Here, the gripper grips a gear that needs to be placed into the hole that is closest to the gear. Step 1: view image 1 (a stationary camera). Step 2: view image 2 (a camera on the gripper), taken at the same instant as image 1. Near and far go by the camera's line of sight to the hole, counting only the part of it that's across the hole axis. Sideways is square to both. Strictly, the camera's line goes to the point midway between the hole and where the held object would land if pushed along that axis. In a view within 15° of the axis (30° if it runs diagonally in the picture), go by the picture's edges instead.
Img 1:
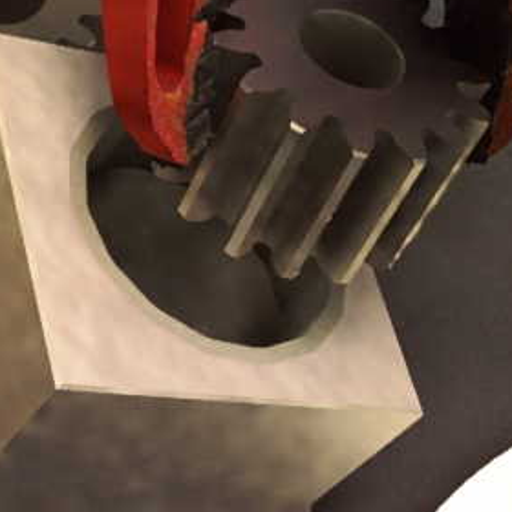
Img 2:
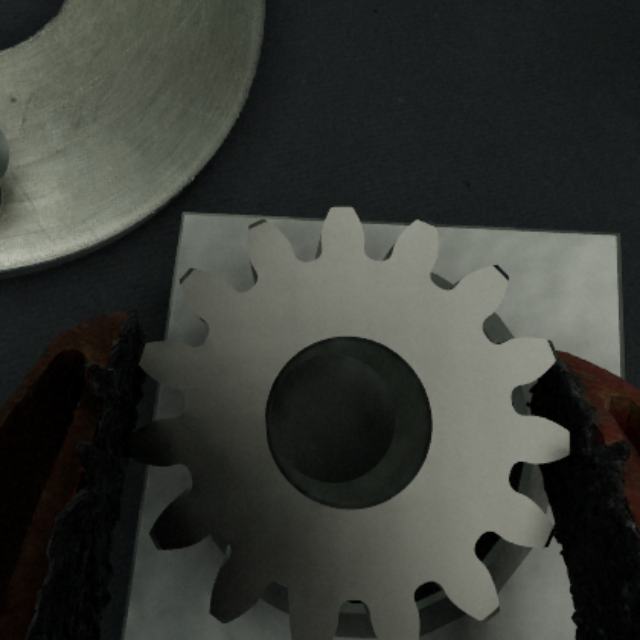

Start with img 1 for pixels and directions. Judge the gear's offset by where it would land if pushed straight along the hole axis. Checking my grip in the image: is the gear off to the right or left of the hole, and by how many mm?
Right, 2.7 mm

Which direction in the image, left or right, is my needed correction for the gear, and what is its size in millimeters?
Left, 2.7 mm

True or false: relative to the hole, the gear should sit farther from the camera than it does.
False

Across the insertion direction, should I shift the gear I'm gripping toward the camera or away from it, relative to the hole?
I should shift it toward the camera.

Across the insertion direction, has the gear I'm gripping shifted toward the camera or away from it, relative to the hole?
It has shifted away from the camera.

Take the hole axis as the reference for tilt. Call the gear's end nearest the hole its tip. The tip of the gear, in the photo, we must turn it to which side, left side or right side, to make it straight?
left

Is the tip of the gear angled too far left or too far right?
Too far right

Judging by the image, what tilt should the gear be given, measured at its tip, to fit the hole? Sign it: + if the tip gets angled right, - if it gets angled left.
-11°
